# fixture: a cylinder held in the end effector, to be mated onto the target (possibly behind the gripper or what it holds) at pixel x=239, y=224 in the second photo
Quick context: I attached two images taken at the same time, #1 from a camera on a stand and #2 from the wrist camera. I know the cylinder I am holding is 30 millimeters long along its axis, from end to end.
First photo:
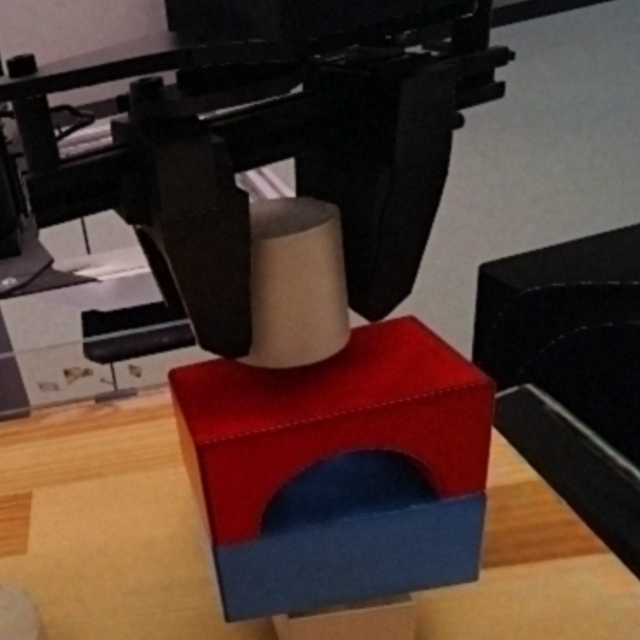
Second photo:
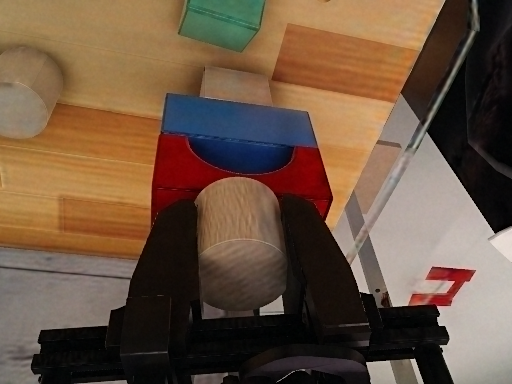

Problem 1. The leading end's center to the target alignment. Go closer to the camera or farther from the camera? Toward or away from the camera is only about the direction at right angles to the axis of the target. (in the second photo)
farther

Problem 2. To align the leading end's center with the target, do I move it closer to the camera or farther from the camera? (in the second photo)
farther

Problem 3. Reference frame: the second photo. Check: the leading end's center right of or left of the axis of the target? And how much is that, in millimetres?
left, 0.9 mm

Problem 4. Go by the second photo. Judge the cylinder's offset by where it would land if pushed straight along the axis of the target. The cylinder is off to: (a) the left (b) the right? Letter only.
a

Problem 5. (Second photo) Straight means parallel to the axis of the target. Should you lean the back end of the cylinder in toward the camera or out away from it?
away

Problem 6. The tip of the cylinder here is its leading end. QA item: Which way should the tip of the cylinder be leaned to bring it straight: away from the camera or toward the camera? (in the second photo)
The tip should be leaned 5.5° toward the camera.
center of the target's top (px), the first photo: x=314, y=373
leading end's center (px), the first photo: x=283, y=337
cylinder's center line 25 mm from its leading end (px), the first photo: x=270, y=236
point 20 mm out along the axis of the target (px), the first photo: x=309, y=294
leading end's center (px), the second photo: x=236, y=211
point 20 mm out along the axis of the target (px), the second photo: x=242, y=269
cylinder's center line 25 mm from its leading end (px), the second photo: x=240, y=266
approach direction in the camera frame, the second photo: [-0.07, -0.66, 0.75]
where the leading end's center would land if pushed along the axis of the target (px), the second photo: x=235, y=203
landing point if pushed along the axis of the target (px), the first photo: x=284, y=352

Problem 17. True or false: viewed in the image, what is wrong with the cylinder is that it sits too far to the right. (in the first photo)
False

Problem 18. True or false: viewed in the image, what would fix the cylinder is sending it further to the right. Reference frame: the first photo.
True
